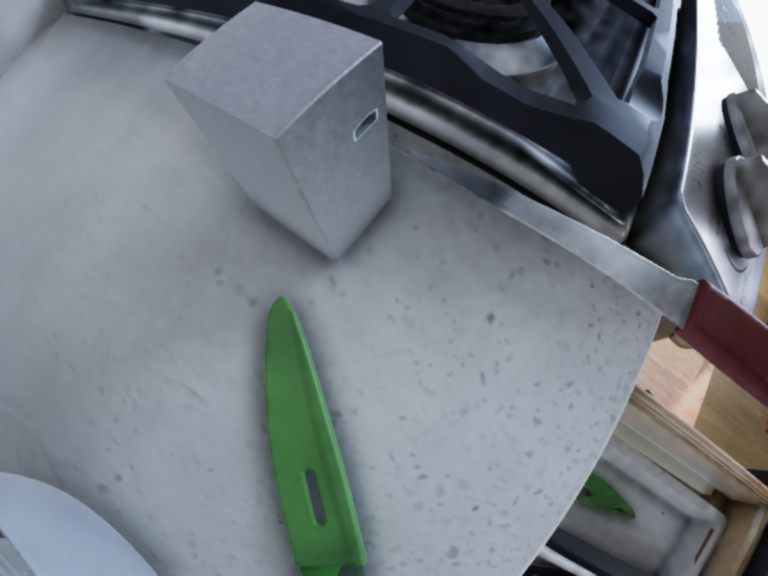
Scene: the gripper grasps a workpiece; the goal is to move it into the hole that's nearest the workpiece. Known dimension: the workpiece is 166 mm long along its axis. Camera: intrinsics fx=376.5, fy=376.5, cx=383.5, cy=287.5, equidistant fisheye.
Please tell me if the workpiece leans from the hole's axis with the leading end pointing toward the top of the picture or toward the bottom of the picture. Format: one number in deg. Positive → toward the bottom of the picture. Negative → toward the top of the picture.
6
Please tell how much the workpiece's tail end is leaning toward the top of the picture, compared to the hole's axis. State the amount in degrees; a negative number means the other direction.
6
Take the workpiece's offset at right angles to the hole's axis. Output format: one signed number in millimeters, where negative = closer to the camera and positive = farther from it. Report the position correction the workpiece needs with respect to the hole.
7
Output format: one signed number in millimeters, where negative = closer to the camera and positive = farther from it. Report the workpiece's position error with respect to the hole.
-7
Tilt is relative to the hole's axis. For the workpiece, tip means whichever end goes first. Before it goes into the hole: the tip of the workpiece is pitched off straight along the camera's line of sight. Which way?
Away from the lens
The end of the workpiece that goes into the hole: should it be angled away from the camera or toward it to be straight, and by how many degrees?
Toward the camera, 5°
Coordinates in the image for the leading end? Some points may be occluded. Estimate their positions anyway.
(391, 145)
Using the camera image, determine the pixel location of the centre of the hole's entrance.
(365, 123)
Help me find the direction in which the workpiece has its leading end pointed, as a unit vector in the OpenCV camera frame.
[-0.82, -0.49, 0.30]
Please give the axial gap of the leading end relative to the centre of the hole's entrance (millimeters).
12 mm
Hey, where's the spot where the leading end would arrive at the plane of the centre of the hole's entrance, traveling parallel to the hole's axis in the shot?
(351, 123)
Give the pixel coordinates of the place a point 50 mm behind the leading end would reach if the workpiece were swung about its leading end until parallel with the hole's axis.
(573, 263)
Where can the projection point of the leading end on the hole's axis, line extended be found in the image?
(404, 144)
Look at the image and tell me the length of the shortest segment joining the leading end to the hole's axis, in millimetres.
8 mm
